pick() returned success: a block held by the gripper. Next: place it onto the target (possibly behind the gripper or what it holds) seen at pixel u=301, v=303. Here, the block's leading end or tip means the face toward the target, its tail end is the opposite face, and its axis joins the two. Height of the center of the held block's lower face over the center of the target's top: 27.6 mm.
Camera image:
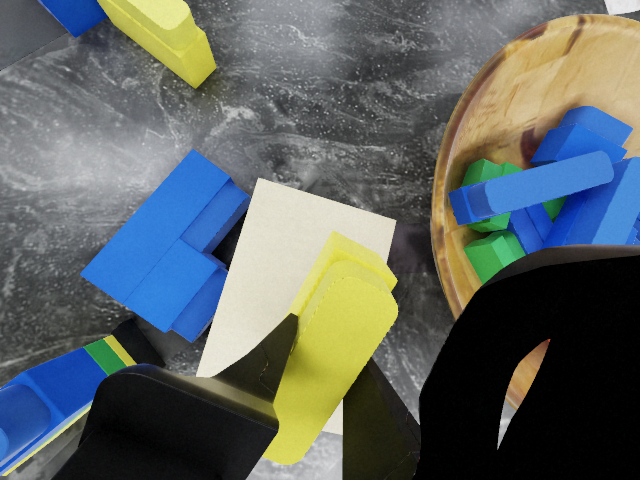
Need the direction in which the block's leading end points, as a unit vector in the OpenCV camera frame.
[0.02, -0.23, 0.97]
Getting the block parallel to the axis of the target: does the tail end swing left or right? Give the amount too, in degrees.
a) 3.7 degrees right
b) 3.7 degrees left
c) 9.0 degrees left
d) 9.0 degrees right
d
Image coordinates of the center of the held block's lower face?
(318, 308)
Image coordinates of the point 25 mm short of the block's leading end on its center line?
(316, 332)
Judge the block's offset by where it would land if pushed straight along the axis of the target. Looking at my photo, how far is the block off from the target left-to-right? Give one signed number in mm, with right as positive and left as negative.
+8.3 mm
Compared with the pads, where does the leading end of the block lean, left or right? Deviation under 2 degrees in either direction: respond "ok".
ok
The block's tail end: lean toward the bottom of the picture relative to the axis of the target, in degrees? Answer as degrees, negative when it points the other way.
18.8
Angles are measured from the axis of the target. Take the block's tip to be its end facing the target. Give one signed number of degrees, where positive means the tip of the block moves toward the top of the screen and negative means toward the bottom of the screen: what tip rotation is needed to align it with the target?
-18.8
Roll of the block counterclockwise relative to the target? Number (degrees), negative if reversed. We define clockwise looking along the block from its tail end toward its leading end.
-11.5
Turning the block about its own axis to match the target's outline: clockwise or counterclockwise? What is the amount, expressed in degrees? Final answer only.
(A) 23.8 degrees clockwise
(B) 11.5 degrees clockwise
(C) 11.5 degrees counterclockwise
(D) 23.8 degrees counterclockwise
C
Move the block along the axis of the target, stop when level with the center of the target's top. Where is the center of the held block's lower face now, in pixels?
(312, 302)
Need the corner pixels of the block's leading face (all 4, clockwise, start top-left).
(332, 229), (380, 254), (305, 376), (262, 356)
